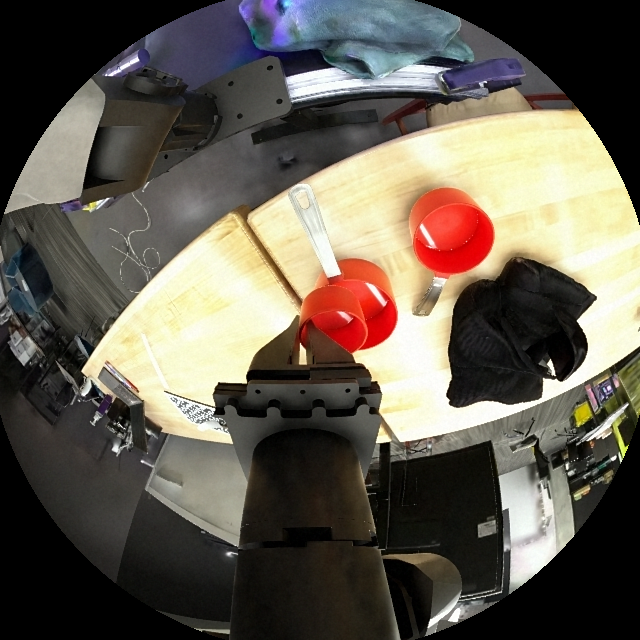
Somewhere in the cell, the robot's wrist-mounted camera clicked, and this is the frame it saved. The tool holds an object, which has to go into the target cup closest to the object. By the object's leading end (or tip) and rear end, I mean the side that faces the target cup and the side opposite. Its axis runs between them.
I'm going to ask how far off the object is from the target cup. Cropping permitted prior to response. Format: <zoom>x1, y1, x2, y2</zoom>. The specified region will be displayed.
<zoom>240, 150, 470, 380</zoom>
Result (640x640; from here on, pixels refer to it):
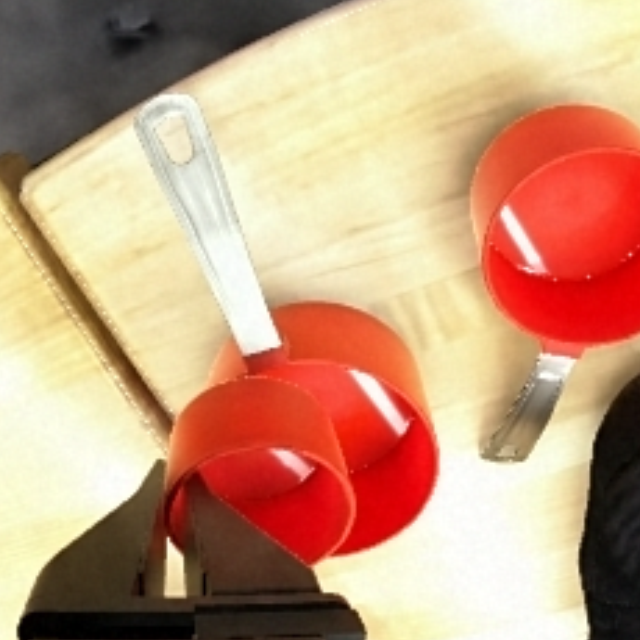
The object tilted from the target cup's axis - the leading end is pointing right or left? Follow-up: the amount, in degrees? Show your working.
Leading end at (251,441)
30 mm back along its center line: (258,507)
If it were straight, that would be at (240,506)
The difference has a component of 17.8 px right
At about 3.6 px/mm, that's 17.8 / 3.6 = 4.9 mm
Its rear end leans asin(4.9 / 30) = 9° that way, so its leading end points left
=> 9° left
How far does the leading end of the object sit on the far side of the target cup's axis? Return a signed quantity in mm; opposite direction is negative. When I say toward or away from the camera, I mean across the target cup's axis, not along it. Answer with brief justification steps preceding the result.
Leading end at (251,441), target cup at (312,471)
Gap along the axis ≈ 9.1 mm
Pushed straight in, it lands at (254,424)
Its miss has a component of 41.7 px closer to the camera
Scale that way ≈ 2.37 px/mm
Offset = 41.7 / 2.37 = 17.6 mm
=> -17.6
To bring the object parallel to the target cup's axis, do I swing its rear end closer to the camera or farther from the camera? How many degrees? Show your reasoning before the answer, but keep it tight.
If it were straight, the object would be seen about 38° from end-on
It's seen about 38° from end-on
Its rear end leans 38 - 38 = 0°
=> 0°
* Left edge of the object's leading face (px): (172,441)
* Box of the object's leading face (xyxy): [172, 374, 330, 498]
